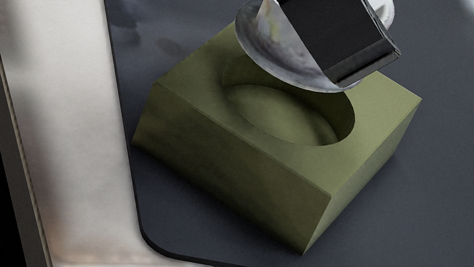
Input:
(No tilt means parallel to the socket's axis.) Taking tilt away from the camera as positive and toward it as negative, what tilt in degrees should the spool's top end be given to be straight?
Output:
+3°
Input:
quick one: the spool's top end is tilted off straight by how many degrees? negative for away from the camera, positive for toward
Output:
+3°
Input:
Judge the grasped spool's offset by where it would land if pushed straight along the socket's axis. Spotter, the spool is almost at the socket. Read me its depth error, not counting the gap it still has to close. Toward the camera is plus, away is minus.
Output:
-5 mm
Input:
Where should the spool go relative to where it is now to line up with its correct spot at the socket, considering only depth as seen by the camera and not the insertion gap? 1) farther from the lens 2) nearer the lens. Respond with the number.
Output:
2
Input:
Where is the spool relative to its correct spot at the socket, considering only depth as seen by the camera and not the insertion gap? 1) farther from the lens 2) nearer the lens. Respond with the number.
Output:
1
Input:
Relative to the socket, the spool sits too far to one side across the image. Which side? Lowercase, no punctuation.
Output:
left
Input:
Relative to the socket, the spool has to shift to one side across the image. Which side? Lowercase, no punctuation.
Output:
right
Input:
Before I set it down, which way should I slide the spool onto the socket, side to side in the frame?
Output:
Right
